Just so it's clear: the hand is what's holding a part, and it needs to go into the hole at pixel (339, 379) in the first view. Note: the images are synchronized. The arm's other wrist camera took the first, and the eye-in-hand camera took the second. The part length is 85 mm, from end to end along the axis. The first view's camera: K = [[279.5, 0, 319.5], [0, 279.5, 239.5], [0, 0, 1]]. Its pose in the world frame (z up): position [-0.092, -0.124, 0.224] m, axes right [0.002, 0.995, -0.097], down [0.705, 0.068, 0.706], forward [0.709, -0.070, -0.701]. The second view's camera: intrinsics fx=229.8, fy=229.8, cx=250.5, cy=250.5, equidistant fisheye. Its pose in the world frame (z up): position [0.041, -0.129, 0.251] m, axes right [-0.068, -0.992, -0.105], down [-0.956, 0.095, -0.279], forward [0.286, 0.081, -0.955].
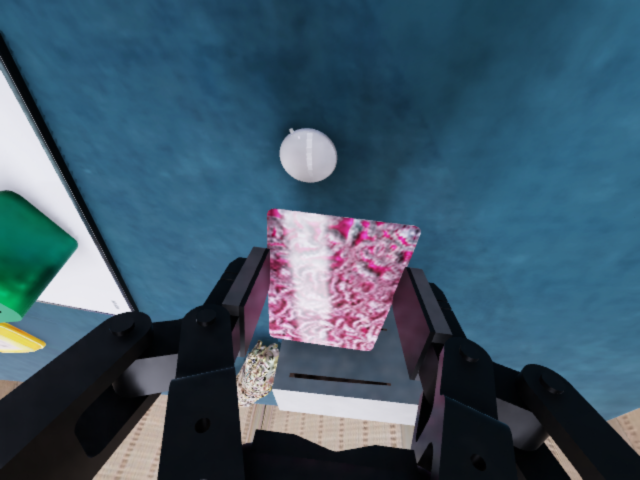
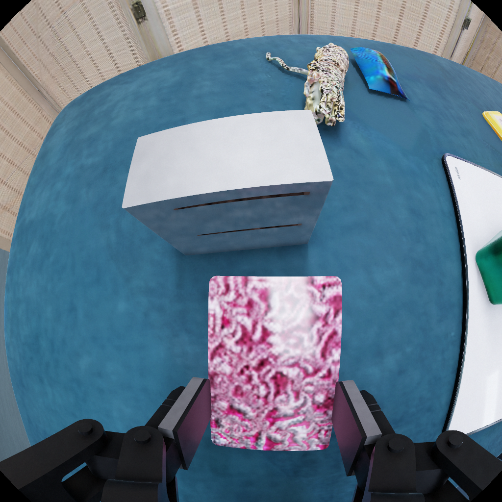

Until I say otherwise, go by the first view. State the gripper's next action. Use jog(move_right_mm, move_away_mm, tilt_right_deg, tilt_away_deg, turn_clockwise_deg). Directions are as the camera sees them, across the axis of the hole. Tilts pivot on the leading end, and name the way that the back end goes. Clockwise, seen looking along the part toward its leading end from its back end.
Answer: jog(12.4, -6.2, -6, -6, 0)
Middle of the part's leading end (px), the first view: (320, 344)
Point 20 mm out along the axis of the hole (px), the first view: (341, 367)
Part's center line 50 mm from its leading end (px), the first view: (332, 283)
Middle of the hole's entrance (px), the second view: (239, 199)
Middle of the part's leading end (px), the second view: (275, 276)
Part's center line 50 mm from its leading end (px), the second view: (272, 390)
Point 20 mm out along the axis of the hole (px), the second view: (241, 242)
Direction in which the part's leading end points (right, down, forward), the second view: [0.02, -0.98, 0.17]
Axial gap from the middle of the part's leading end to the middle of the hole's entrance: 34.1 mm
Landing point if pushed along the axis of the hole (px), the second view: (268, 203)
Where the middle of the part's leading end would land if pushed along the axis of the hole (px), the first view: (320, 367)
